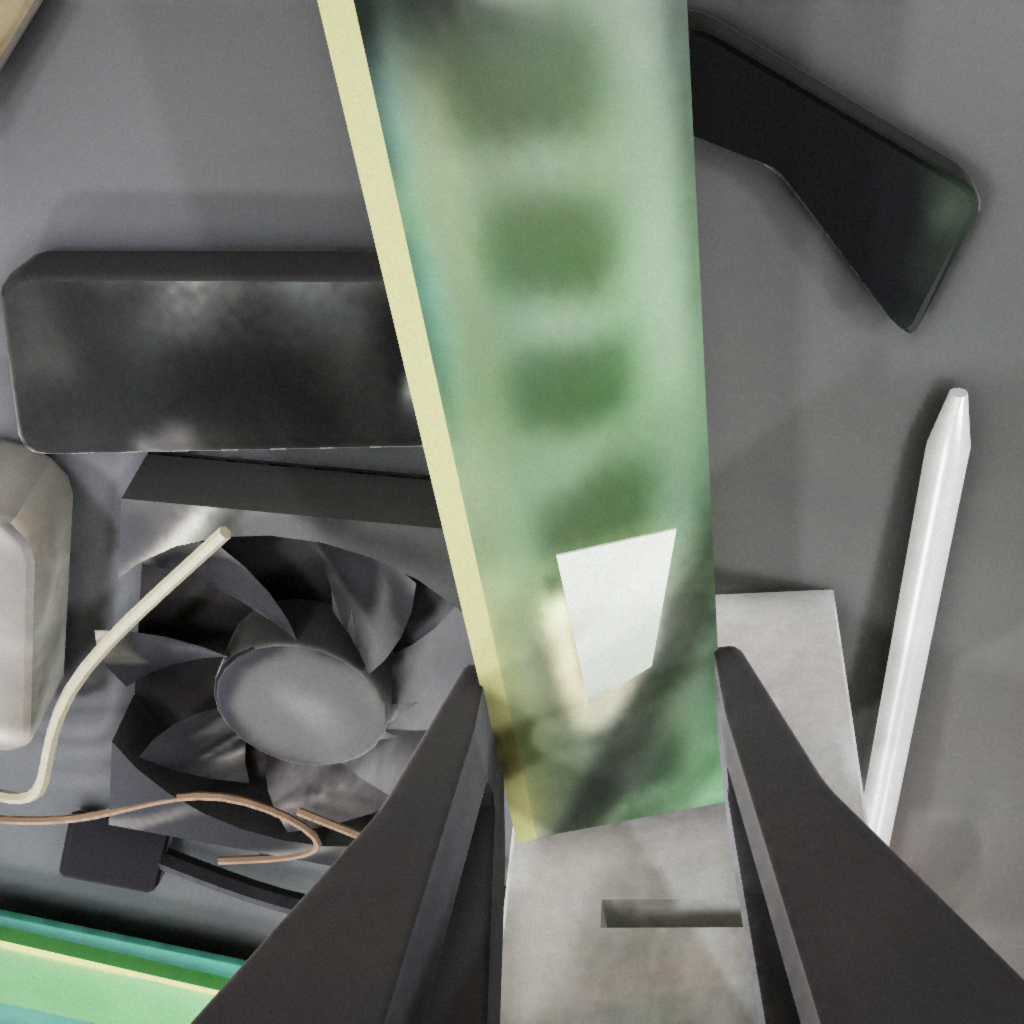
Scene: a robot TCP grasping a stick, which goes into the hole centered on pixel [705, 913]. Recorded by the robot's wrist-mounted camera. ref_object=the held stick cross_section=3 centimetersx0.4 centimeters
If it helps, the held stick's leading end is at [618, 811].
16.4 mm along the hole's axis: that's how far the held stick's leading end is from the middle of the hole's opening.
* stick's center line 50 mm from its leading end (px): [581, 553]
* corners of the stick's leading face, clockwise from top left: [513, 819], [718, 780], [725, 803], [517, 842]
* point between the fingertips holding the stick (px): [603, 685]
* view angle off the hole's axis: 31°
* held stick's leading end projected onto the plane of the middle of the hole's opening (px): [629, 875]
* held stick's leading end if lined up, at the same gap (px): [699, 849]
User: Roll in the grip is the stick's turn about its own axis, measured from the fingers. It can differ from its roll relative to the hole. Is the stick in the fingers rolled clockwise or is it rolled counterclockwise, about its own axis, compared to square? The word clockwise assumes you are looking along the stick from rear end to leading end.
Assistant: counterclockwise
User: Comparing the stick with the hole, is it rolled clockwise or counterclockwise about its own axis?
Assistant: counterclockwise
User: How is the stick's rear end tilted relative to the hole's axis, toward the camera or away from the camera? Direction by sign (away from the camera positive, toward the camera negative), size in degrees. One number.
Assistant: 0
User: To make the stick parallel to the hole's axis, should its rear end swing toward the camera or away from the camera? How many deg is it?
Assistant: 0°
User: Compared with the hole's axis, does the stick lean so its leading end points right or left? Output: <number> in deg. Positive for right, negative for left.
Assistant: -1
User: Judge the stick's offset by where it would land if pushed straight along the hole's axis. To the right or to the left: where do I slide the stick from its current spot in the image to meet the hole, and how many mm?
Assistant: To the right, 10.4 mm
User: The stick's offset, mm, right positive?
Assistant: -10.4 mm
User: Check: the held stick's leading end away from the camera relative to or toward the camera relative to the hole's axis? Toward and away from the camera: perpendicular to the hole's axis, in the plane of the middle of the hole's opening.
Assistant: away
